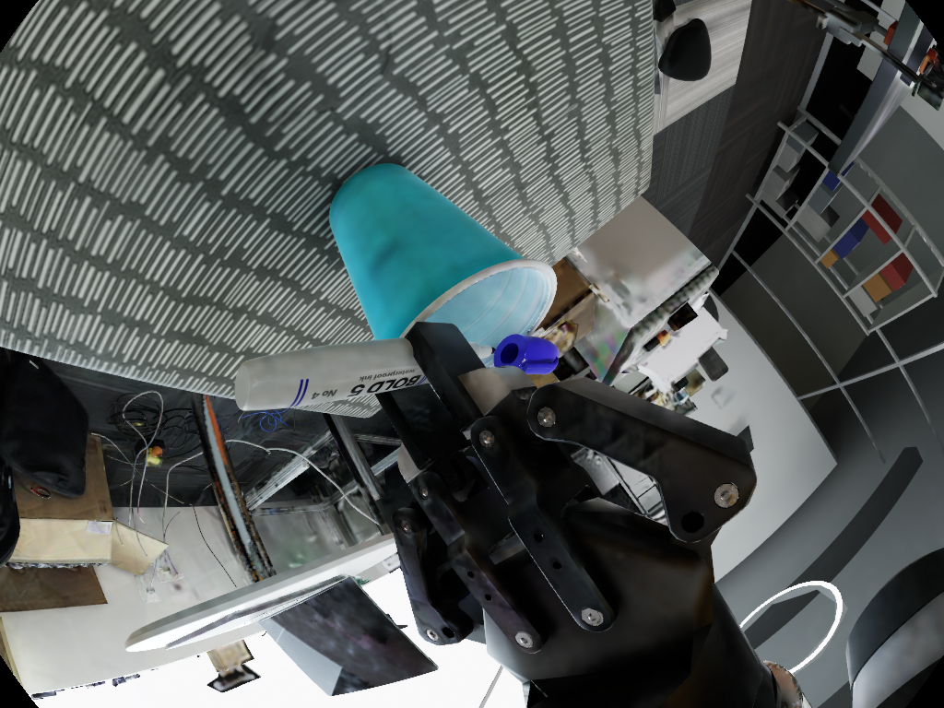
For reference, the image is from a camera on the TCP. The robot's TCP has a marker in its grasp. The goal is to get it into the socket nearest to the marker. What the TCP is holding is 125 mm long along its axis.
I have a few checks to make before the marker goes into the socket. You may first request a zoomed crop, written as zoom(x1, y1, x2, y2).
zoom(450, 290, 550, 390)
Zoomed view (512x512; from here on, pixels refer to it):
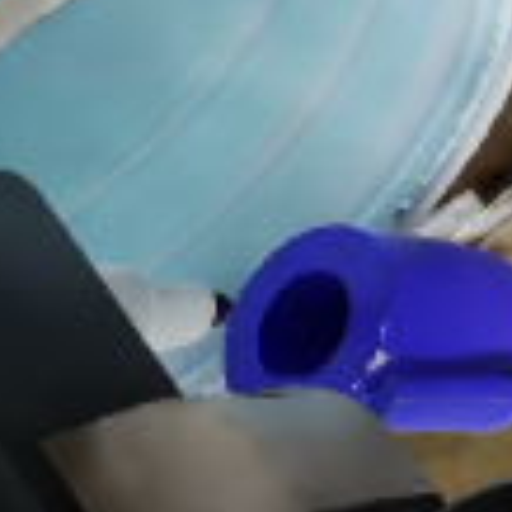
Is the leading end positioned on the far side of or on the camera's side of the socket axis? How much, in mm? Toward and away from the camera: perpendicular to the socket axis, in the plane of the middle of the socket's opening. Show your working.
Leading end at (231, 307), socket at (303, 326)
Gap along the axis ≈ 10.2 mm
Pushed straight in, it lands at (287, 309)
Its miss has a component of 16.8 px away from the camera
Scale that way ≈ 8.68 px/mm
Offset = 16.8 / 8.68 = 1.9 mm
Answer: far side, 1.9 mm
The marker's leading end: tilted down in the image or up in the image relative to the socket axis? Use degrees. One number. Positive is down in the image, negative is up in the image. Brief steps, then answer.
Leading end at (231, 307)
10 mm back along its center line: (178, 315)
If it were straight, that would be at (171, 305)
The difference has a component of 10.0 px down in the image
At about 11.18 px/mm, that's 10.0 / 11.18 = 0.9 mm
Its tail end leans asin(0.9 / 10) = 5° that way, so its leading end points up in the image
Answer: -5
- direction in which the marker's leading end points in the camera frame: [0.53, -0.08, 0.84]
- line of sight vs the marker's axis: 29 degrees
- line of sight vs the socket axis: 31 degrees
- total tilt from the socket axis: 7 degrees
